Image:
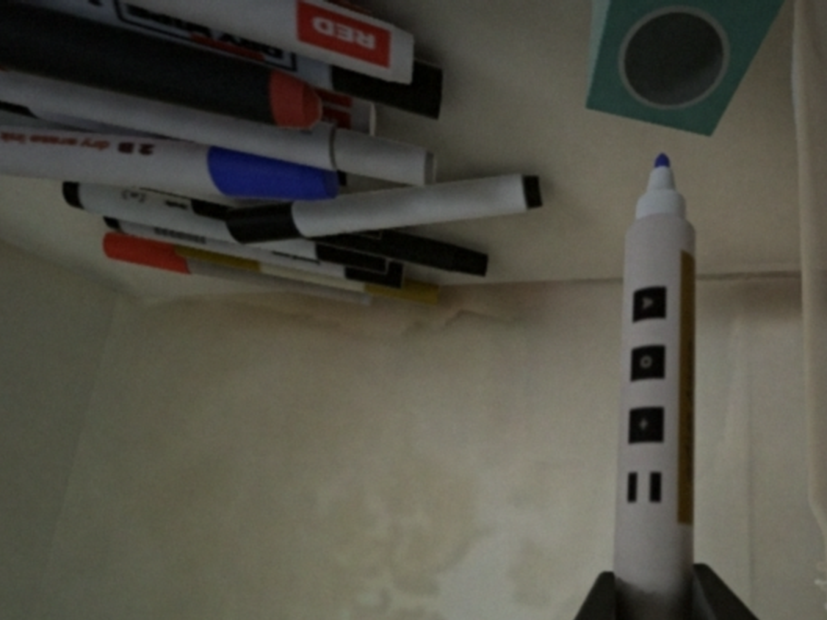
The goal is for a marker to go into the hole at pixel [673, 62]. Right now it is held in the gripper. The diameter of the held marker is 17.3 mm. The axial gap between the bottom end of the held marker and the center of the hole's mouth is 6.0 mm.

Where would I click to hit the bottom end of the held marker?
(662, 154)
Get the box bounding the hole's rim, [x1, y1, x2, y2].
[624, 12, 723, 105]
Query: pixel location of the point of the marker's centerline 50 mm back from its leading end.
(658, 336)
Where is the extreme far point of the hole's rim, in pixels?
(671, 105)
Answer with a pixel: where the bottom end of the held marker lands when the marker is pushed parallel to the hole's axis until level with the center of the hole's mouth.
(663, 134)
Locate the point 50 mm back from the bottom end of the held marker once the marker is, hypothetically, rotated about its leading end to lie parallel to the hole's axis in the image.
(656, 336)
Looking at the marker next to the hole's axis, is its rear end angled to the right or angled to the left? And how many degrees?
0°
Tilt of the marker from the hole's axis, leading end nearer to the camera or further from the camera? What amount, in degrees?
0°
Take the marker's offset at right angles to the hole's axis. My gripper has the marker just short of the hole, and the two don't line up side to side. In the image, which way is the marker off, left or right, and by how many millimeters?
Left, 2 mm
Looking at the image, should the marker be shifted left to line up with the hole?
No
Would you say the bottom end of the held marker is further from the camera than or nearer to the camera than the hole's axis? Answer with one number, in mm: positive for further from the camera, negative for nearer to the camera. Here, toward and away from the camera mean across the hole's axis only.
20
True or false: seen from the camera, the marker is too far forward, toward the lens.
False
